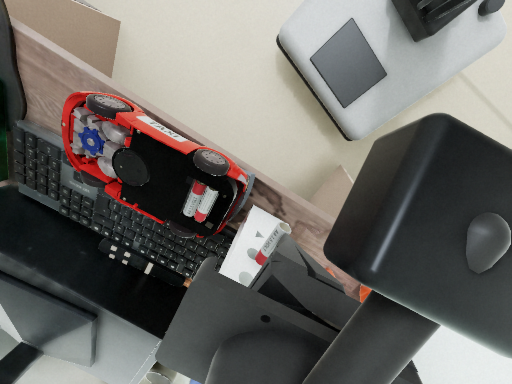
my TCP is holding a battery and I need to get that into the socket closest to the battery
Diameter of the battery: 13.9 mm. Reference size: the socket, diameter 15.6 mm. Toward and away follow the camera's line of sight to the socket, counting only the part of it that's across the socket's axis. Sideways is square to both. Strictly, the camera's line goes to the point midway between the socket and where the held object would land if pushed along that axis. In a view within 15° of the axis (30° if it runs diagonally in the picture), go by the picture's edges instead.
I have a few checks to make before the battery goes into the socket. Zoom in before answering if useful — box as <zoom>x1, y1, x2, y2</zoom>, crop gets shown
<zoom>210, 210, 310, 310</zoom>
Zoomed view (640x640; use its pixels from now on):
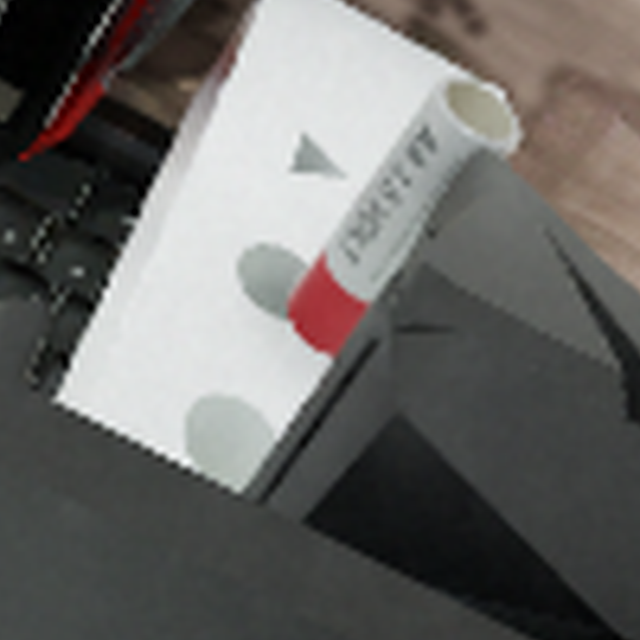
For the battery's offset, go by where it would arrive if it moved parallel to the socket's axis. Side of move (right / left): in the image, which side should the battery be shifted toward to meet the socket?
Left
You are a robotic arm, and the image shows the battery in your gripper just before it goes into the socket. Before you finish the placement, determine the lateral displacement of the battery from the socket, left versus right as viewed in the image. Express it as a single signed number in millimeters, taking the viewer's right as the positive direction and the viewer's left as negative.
+9.6 mm
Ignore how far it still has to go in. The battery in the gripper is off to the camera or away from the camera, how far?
To the camera, 5.8 mm.
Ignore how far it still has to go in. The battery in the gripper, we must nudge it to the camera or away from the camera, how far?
Away from the camera, 5.8 mm.
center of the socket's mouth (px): [279, 281]
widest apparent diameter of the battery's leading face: 85 px
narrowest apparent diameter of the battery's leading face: 58 px
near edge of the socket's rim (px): [258, 308]
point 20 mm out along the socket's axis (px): [335, 203]
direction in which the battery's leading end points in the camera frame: [-0.44, 0.77, 0.46]
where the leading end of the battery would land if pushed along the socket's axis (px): [310, 339]
